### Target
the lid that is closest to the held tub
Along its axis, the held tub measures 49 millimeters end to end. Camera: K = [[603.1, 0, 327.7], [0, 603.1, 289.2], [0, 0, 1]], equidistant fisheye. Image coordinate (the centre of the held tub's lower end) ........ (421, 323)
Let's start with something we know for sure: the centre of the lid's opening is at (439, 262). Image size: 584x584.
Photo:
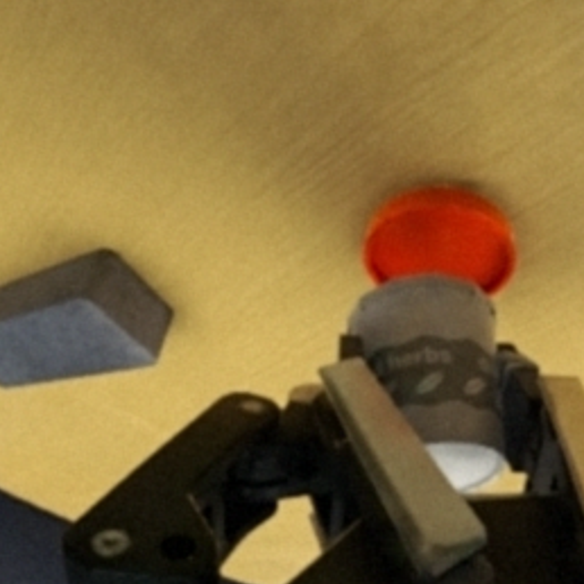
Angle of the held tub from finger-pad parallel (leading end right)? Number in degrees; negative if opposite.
-1

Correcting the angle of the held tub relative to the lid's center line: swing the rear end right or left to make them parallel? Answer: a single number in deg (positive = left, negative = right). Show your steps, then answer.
Leading end at (421, 323)
30 mm back along its center line: (430, 409)
If it were straight, that would be at (415, 410)
The difference has a component of 14.5 px right
At about 3.63 px/mm, that's 14.5 / 3.63 = 4.0 mm
Its rear end leans asin(4.0 / 30) = 8° that way, so its leading end points left
Answer: 8

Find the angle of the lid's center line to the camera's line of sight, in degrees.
48

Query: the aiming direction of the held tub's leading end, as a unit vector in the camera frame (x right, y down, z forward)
[0.01, -0.75, 0.66]

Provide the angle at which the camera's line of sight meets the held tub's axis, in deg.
52

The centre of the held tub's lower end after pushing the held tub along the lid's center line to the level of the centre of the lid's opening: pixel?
(425, 258)
